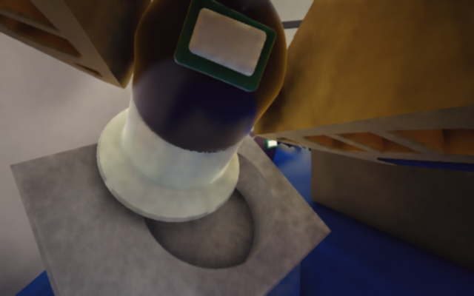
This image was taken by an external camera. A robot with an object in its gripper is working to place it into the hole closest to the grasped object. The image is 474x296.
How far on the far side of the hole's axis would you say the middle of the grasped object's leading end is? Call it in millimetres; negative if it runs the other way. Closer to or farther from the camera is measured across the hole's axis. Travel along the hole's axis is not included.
6.8
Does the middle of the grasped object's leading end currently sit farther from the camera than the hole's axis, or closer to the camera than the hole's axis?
farther
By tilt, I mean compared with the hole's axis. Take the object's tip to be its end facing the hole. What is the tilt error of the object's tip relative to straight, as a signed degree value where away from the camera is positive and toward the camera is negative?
+4°
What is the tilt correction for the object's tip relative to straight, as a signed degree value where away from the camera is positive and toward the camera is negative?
-4°
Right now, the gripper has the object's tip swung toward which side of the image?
Left
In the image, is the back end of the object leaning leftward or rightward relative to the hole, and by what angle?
Rightward, 4°
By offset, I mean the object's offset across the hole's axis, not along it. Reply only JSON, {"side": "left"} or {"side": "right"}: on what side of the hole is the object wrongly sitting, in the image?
{"side": "left"}
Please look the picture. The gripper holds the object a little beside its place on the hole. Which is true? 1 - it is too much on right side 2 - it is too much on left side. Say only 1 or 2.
2
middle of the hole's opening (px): (213, 195)
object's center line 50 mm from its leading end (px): (225, 31)
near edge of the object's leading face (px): (143, 217)
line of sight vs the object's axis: 34 deg
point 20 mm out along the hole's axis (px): (231, 163)
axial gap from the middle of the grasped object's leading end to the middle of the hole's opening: 4.4 mm
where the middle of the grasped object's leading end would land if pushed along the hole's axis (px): (172, 162)
